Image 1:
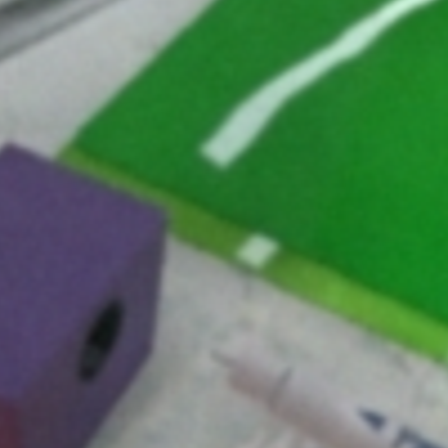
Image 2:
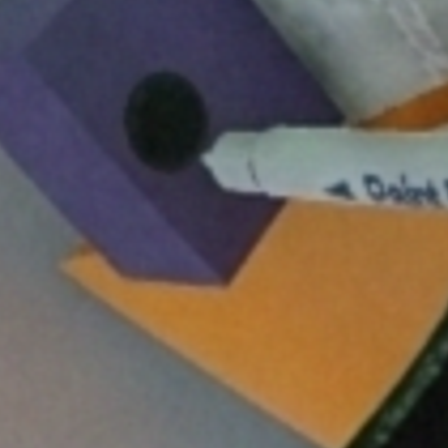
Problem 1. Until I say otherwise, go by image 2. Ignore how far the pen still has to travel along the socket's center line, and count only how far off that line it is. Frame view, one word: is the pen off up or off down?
down
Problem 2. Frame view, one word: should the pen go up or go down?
up
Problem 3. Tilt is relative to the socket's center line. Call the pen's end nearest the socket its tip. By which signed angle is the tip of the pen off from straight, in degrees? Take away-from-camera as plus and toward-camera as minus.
-6°
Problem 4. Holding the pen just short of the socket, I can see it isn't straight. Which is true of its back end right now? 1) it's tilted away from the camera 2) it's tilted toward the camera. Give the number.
1
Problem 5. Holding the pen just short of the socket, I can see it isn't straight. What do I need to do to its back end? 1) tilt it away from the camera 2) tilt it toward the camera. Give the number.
2
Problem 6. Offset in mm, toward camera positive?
6.5 mm
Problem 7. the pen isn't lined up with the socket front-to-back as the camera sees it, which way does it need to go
back, away from the camera
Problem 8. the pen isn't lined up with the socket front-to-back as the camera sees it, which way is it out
forward, toward the camera
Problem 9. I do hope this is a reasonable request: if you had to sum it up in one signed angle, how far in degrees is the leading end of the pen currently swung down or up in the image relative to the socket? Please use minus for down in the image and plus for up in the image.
+4°
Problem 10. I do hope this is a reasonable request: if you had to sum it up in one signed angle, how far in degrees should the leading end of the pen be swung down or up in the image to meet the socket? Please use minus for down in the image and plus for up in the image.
-4°
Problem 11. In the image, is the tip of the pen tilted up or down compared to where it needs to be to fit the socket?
up
